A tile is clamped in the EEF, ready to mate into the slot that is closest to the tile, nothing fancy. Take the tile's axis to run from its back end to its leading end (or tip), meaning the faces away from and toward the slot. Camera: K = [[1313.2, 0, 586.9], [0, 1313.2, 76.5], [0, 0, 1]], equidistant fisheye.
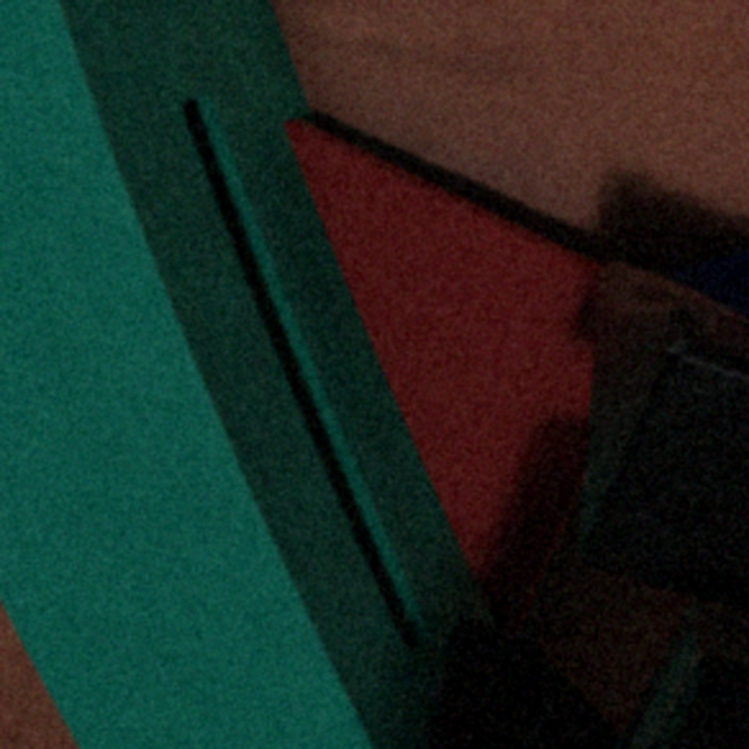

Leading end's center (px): (396, 387)
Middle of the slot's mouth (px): (309, 394)
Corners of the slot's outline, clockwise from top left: (179, 103), (208, 92), (433, 640), (416, 670)
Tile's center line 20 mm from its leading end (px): (511, 348)
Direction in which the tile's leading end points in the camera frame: [-0.87, 0.38, 0.32]
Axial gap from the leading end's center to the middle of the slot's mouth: 8.0 mm
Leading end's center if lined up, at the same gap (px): (358, 381)
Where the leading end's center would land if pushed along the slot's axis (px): (349, 399)
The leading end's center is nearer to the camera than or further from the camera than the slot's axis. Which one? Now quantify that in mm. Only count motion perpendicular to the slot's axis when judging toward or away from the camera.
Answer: 11.7 mm further
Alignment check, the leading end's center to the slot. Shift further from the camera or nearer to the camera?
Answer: Nearer
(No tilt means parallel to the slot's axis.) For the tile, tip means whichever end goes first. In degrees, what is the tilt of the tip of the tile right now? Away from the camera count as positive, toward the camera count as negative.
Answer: +7°
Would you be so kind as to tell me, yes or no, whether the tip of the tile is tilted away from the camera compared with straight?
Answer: Yes
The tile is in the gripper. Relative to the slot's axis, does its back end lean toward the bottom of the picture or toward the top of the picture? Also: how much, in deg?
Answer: 4 degrees up
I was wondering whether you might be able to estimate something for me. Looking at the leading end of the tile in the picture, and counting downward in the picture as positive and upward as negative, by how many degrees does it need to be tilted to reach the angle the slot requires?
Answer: -4°
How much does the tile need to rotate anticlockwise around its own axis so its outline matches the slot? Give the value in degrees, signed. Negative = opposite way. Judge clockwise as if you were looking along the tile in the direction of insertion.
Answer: 7
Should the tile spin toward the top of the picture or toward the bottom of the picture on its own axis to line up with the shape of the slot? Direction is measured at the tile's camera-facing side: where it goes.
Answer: Down
